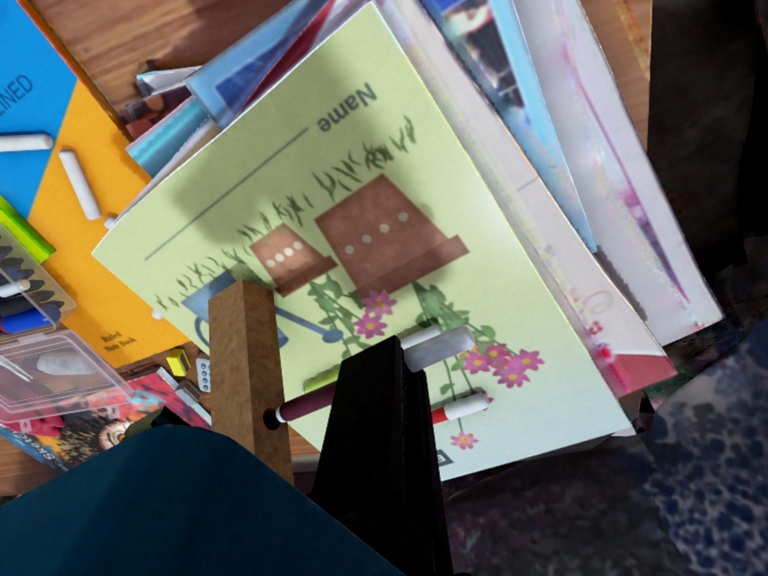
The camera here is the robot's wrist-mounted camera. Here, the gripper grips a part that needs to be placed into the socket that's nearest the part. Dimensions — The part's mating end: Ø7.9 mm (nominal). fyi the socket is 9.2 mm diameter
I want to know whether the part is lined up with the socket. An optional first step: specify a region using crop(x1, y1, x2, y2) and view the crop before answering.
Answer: crop(230, 360, 330, 460)
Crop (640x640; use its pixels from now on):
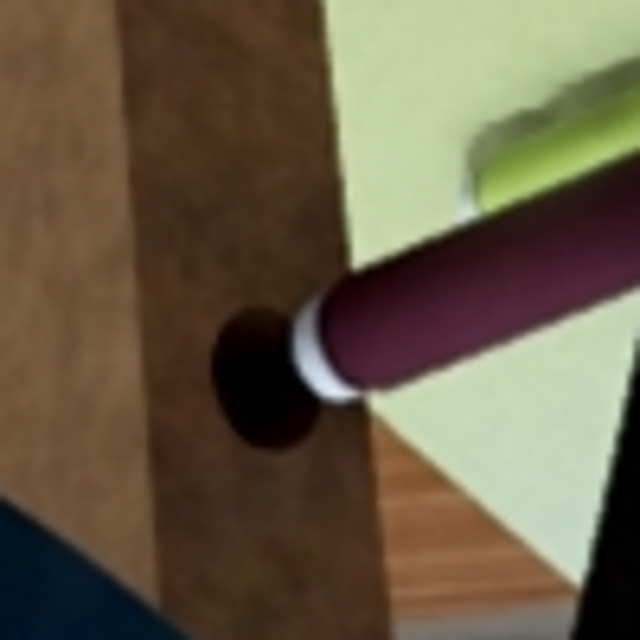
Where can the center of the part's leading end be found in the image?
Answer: (313, 355)
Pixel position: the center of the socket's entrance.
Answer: (268, 378)
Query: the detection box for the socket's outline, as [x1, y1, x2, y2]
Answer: [211, 305, 323, 452]
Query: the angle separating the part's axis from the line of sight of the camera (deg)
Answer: 50.1°
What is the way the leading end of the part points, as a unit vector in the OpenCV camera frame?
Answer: [-0.84, 0.42, 0.35]
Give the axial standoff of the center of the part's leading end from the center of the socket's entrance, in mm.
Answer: 3 mm
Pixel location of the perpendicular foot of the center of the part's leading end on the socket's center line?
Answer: (296, 366)
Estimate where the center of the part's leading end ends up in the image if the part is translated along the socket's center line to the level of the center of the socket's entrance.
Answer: (285, 367)
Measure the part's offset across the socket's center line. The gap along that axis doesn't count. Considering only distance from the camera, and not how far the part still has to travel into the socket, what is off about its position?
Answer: It is too far from the camera
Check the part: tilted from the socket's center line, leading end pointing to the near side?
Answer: yes
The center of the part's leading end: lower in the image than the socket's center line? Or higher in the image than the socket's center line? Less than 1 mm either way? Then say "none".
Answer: none
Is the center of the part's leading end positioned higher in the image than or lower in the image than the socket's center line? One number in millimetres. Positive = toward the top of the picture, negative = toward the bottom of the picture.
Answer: 0
